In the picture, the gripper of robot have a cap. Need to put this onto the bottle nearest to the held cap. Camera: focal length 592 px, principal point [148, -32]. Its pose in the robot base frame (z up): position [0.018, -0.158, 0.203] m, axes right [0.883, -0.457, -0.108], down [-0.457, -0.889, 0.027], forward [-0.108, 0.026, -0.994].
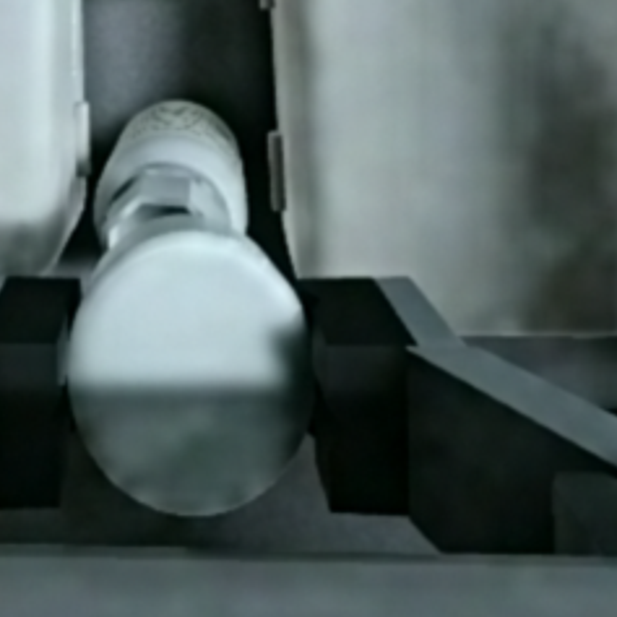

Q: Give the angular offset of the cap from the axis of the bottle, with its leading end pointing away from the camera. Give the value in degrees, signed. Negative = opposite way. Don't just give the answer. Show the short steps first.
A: Leading end at [185, 327]
10 mm back along its center line: [189, 355]
If it were straight, that would be at [181, 378]
The difference has a component of 22.2 px closer to the camera
At about 7.92 px/mm, that's 22.2 / 7.92 = 2.8 mm
Its rear end leans asin(2.8 / 10) = 16° that way, so its leading end points farther from the camera
Answer: 16
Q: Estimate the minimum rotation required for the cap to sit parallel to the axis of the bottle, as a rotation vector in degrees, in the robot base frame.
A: [11, -12, 0]
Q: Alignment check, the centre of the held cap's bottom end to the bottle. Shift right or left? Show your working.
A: Leading end at [185, 327], bottle at [162, 258]
Gap along the axis ≈ 25.9 mm
Pushed straight on, it lands at [191, 238]
Its miss has a component of 27.4 px right
Scale that way ≈ 5.48 px/mm
Offset = 27.4 / 5.48 = 5.0 mm
Answer: left
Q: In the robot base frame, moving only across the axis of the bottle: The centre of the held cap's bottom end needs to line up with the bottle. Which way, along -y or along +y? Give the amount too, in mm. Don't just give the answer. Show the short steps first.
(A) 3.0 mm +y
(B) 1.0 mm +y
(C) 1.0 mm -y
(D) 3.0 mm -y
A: Move right ≈ -5.0 mm, along [0.83, -0.56, 0.00]
Move farther from the camera ≈ 4.6 mm, along [-0.56, -0.83, 0.00]
y: -5.0 × -0.56 + 4.6 × -0.83 = -1.0 mm
Answer: C
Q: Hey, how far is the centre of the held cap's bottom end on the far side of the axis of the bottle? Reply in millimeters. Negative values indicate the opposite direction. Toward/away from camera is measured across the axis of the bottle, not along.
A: -4.6
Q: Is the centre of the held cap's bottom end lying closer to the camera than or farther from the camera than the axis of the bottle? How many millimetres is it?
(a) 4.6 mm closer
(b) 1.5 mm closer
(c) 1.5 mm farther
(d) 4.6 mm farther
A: a
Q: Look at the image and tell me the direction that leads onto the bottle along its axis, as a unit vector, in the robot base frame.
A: [0.00, 0.00, -1.00]
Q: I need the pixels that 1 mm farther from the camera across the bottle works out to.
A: 5.3
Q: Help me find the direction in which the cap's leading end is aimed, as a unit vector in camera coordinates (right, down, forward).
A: [0.01, 0.24, 0.97]
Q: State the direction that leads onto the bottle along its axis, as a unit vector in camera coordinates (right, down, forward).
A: [0.11, -0.03, 0.99]
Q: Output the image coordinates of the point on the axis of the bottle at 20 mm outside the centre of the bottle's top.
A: [150, 326]
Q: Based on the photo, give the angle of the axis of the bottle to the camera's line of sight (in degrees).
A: 28
